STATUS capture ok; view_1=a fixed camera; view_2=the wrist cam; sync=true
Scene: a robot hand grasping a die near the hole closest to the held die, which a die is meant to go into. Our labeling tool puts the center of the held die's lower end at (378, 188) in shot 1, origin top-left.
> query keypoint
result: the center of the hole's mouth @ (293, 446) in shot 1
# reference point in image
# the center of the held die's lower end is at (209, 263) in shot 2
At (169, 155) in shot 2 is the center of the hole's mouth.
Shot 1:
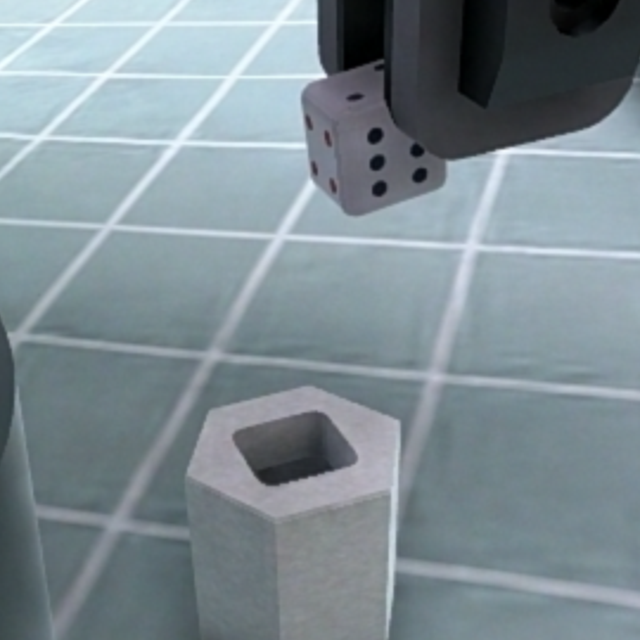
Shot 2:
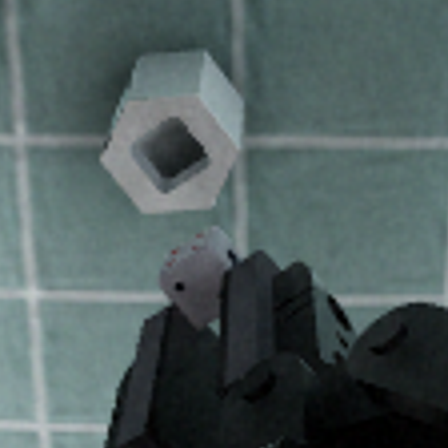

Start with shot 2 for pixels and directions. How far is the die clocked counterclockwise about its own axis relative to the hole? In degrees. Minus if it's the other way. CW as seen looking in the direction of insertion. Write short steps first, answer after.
Across its leading end, its midline runs from (189, 236) to (228, 289)
Matched to the hole, that would run from (188, 237) to (228, 289)
So it's rolled about 1° clockwise
Final answer: -1

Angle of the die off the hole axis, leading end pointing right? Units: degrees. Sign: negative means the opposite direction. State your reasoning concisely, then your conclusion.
Leading end at (209, 263)
10 mm back along its center line: (202, 288)
If it were straight, that would be at (206, 293)
The difference has a component of 4.9 px left
At about 6.34 px/mm, that's 4.9 / 6.34 = 0.8 mm
Its rear end leans asin(0.8 / 10) = 5° that way, so its leading end points right
Final answer: +5

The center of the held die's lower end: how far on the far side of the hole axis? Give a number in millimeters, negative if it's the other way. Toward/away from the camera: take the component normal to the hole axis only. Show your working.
Shot 2: leading end at (209, 263), hole at (169, 155)
Shot 1: leading end at (378, 188), hole at (293, 446)
Let g be the gap along the axis, d the offset away from shot 2's camera, and s the offset to the right in shot 2
s ≈ 9.4 mm
In shot 2 it looks 16.3 mm out along the axis: 0.39 g + 0.92 d - 0.05 s = 16.3
In shot 1 it looks 26.5 mm out along the axis: 0.81 g - 0.23 d + 0.54 s = 26.5
Solving: g = 28.2 mm, d = 6.3 mm
Final answer: +6.3

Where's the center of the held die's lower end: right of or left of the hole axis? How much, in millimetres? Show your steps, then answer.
Leading end at (209, 263), hole at (169, 155)
Gap along the axis ≈ 28.2 mm
Pushed straight in, it lands at (214, 192)
Its miss has a component of 50.0 px right
Scale that way ≈ 5.32 px/mm
Offset = 50.0 / 5.32 = 9.4 mm
Final answer: 9.4 mm right
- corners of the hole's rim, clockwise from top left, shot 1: (227, 431), (322, 407), (364, 462), (262, 489)
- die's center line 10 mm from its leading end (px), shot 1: (370, 95)
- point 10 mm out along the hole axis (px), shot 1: (291, 373)
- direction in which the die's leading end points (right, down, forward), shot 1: [0.22, 0.75, 0.62]
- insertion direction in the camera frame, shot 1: [0.12, 0.78, 0.61]
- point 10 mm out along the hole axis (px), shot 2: (165, 177)
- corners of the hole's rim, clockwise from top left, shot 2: (124, 148), (176, 113), (214, 163), (163, 197)
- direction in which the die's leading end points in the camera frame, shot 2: [0.03, -0.19, 0.98]
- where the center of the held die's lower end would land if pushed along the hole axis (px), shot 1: (372, 413)

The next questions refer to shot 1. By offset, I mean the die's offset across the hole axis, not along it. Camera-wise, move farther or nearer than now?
Nearer

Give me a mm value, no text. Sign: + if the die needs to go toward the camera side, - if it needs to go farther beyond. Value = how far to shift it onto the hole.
6.6
